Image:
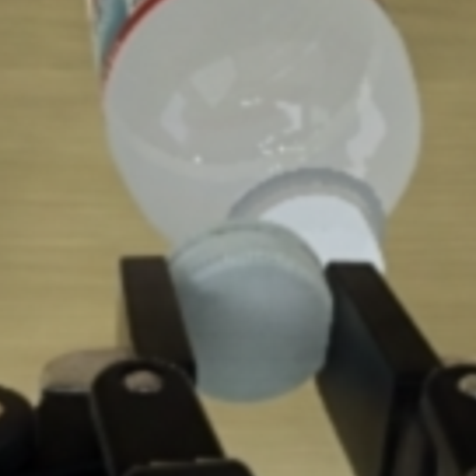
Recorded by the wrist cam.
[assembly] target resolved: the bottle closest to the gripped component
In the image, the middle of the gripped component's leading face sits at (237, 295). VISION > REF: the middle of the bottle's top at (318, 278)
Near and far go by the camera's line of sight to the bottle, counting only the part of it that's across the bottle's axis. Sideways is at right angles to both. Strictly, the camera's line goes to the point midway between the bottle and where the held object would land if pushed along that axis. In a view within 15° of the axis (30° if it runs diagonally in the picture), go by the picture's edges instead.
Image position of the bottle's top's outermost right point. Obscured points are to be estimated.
(383, 260)

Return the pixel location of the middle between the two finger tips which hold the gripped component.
(241, 315)

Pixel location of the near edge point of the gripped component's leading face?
(212, 221)

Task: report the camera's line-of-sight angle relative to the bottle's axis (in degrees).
45°

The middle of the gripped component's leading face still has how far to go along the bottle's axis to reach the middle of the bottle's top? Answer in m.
0.0088 m

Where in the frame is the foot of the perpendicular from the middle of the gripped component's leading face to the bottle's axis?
(331, 314)

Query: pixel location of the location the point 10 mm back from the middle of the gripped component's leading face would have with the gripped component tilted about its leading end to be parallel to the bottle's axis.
(249, 339)

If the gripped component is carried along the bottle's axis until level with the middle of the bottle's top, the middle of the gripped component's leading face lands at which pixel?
(228, 259)

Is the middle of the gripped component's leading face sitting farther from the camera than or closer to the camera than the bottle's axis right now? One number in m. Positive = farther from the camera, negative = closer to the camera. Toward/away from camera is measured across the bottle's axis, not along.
-0.0101

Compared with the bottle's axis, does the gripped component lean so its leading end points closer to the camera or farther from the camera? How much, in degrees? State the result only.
farther, 11°

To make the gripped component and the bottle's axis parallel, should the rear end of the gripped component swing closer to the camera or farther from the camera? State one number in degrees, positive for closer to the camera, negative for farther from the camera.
-11
